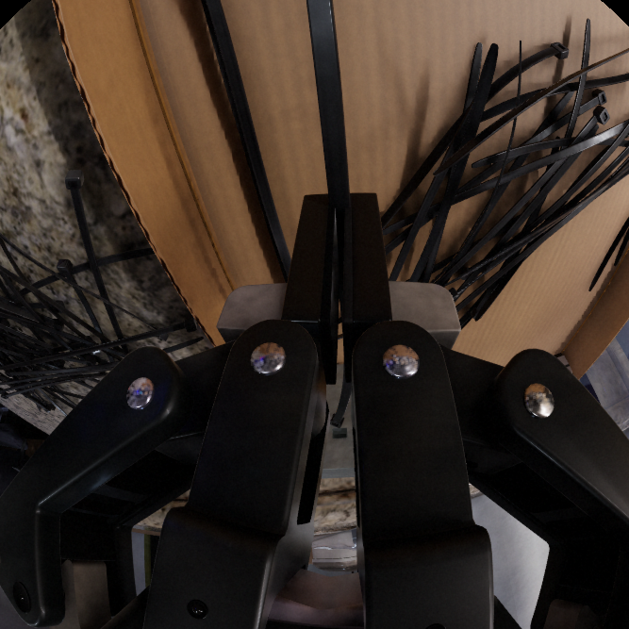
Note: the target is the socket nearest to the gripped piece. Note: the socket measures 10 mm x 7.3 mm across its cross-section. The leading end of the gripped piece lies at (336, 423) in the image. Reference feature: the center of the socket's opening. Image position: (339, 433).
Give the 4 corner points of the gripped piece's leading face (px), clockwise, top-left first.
(332, 417), (343, 421), (340, 429), (329, 424)

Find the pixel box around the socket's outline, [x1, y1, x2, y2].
[331, 427, 347, 438]

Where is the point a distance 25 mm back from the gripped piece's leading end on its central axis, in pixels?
(336, 406)

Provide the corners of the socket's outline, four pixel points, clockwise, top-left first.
(331, 428), (346, 427), (347, 437), (332, 438)

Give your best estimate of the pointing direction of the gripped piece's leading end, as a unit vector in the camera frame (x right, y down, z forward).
[0.07, 0.62, 0.78]

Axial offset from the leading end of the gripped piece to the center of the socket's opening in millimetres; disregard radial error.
24.7 mm

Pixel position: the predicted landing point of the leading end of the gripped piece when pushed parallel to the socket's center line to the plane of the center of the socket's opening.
(336, 436)

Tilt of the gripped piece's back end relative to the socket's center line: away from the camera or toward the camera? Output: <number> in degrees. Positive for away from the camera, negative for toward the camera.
0

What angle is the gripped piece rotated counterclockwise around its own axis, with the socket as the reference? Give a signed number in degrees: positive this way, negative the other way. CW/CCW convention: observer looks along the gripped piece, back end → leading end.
-26

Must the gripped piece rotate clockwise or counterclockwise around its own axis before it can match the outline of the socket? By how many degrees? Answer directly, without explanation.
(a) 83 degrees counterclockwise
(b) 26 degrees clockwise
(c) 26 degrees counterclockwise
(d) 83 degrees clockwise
c

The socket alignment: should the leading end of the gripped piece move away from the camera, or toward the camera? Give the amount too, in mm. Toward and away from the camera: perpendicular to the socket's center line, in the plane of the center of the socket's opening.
2.4 mm away
